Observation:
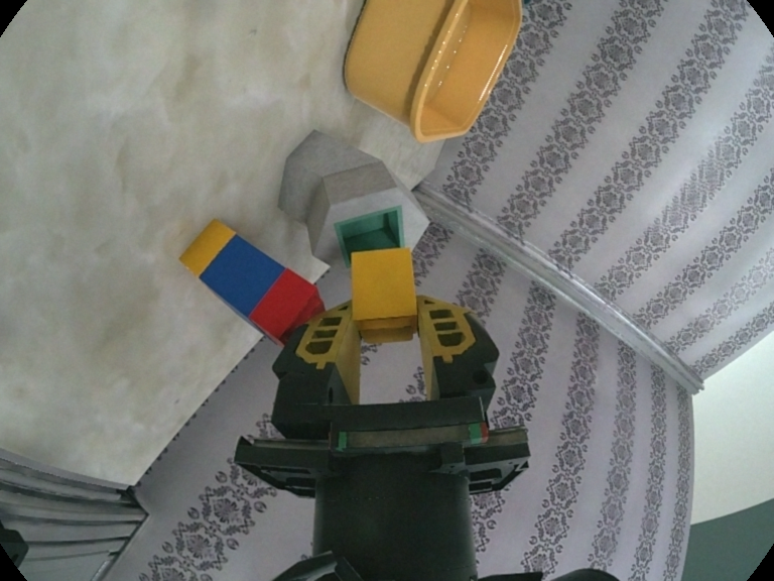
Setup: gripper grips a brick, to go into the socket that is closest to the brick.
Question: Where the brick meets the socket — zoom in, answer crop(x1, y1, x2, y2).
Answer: crop(270, 190, 470, 390)
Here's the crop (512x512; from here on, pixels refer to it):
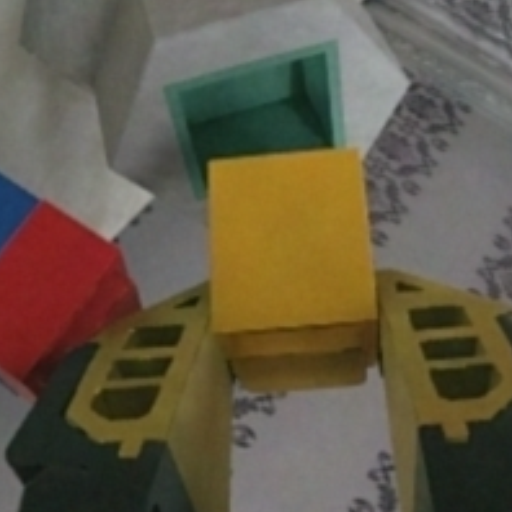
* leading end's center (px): (290, 190)
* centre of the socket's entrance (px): (262, 124)
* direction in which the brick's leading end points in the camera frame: [-0.06, -0.91, 0.42]
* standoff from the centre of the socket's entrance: 24.4 mm
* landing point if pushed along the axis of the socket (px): (262, 119)
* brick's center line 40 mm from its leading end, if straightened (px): (347, 335)
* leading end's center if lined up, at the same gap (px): (290, 195)

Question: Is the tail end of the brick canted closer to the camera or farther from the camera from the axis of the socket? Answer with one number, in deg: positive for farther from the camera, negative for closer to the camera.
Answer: +9

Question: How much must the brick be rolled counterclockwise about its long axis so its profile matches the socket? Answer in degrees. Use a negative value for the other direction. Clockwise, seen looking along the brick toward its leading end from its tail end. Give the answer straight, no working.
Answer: -1

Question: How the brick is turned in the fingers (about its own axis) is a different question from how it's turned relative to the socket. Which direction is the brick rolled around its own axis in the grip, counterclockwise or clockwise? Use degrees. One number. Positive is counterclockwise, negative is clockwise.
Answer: 0

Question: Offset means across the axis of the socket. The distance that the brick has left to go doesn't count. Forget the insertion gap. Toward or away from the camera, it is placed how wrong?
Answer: Too much toward the camera

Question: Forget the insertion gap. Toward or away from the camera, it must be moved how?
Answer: Away from the camera
